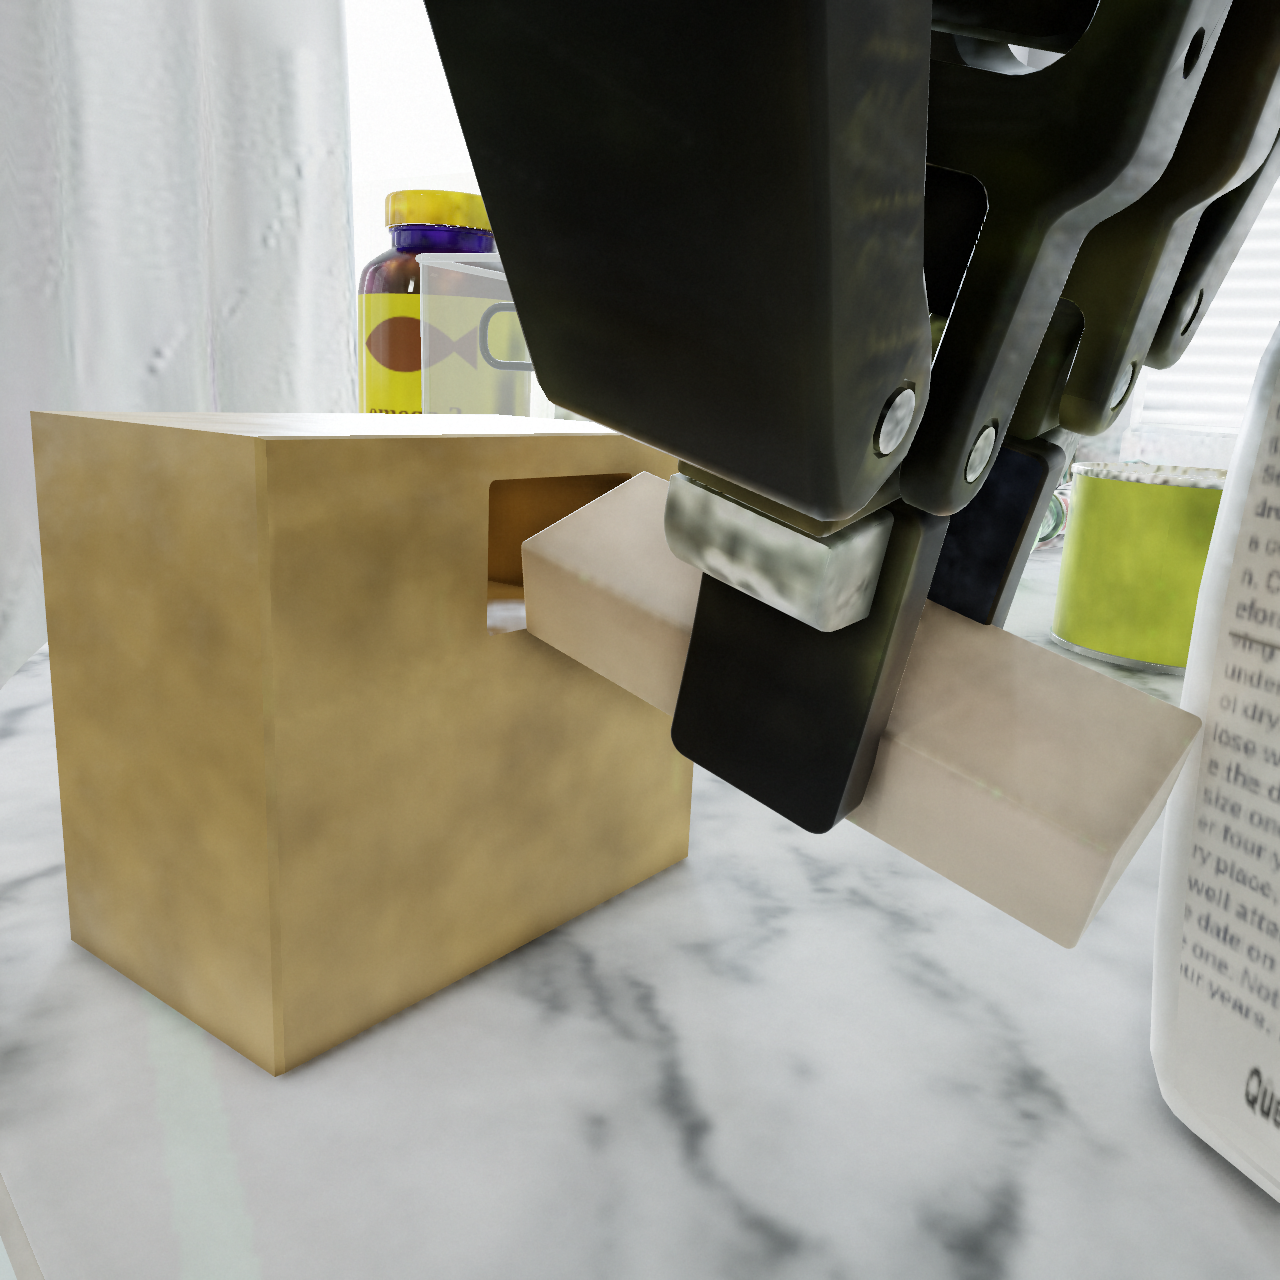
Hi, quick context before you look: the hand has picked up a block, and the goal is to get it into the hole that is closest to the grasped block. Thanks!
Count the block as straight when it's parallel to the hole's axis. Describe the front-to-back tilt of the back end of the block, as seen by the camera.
Leaning away from the camera

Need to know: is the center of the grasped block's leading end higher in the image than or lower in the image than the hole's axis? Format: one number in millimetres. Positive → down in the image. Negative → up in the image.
-0.6

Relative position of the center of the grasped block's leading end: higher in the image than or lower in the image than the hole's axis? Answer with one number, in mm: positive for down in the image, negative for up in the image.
-0.6

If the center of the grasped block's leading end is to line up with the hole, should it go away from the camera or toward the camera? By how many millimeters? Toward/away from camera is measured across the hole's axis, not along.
0.0 mm

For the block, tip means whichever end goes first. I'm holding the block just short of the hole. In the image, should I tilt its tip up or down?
Down

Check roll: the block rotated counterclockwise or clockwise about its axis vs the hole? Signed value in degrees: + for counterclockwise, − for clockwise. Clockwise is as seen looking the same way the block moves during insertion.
+21.5

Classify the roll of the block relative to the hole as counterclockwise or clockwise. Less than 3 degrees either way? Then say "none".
Counterclockwise
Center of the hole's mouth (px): (564, 549)
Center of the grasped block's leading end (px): (584, 548)
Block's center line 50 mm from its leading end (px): (907, 713)
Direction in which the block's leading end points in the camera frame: [-0.76, -0.42, 0.50]
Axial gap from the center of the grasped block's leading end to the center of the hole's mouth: 3.6 mm
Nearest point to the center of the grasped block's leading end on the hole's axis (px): (584, 552)
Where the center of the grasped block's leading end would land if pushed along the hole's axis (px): (564, 545)
